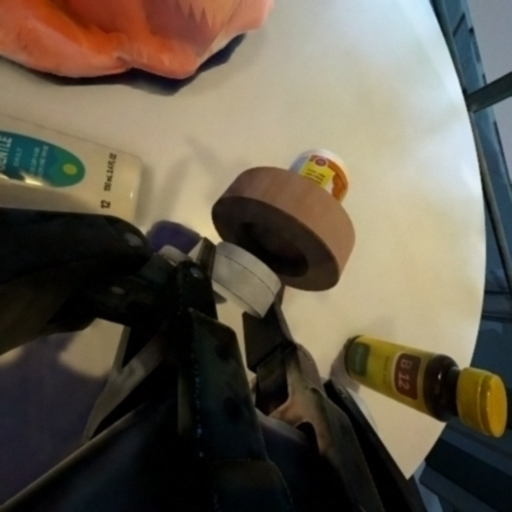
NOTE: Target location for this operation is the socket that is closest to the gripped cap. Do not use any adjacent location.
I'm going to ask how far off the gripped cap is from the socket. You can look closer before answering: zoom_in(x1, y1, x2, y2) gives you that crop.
zoom_in(190, 150, 360, 320)
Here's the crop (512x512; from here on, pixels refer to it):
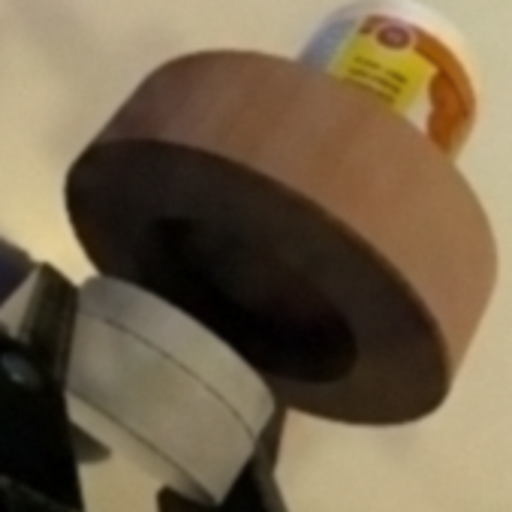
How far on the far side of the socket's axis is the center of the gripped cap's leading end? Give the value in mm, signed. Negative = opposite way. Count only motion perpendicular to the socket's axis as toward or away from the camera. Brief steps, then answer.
Leading end at (176, 349), socket at (238, 307)
Gap along the axis ≈ 11.5 mm
Pushed straight in, it lands at (210, 297)
Its miss has a component of 6.5 px away from the camera
Scale that way ≈ 2.43 px/mm
Offset = 6.5 / 2.43 = 2.7 mm
Final answer: 2.7
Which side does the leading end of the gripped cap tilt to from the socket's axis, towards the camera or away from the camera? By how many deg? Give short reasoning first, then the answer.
If it were straight, the gripped cap would be seen about 71° from end-on
It's seen about 75° from end-on
Its back end leans 75 - 71 = 4° away from the camera, so its leading end points towards the camera
Final answer: towards, 4°
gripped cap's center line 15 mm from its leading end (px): (123, 424)
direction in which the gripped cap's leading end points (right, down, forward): [0.54, -0.78, 0.31]
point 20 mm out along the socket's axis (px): (177, 404)
